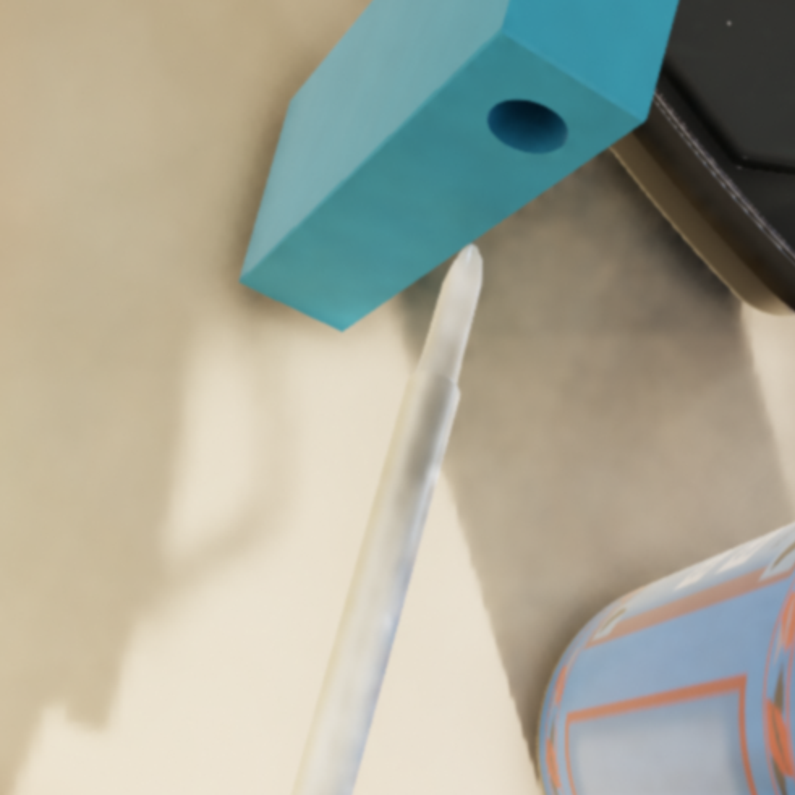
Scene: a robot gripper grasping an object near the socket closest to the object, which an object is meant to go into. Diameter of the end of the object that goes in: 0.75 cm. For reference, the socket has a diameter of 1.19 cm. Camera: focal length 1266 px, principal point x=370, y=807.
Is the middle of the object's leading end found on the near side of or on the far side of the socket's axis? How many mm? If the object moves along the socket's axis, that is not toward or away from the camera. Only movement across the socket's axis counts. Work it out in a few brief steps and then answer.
Leading end at x=472, y=246, socket at x=527, y=127
Gap along the axis ≈ 20.7 mm
Pushed straight in, it lands at x=510, y=107
Its miss has a component of 14.0 px to the near side
Scale that way ≈ 4.35 px/mm
Offset = 14.0 / 4.35 = 3.2 mm
=> 3.2 mm to the near side
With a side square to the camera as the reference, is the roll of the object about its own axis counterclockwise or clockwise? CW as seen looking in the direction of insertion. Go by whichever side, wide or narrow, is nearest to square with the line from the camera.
Clockwise
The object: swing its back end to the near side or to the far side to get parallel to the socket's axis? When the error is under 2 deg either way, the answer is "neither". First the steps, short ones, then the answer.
If it were straight, the object would be seen about 62° from end-on
It's seen about 55° from end-on
Its back end leans 62 - 55 = 7° to the near side, so its leading end points to the far side
=> Far side
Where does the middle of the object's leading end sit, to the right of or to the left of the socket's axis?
Left
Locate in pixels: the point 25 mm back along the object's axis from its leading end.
x=428, y=405
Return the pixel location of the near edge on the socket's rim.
x=534, y=102
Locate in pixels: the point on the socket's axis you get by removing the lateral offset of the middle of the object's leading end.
x=490, y=263
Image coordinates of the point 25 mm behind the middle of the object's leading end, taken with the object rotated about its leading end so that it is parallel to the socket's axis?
x=425, y=416
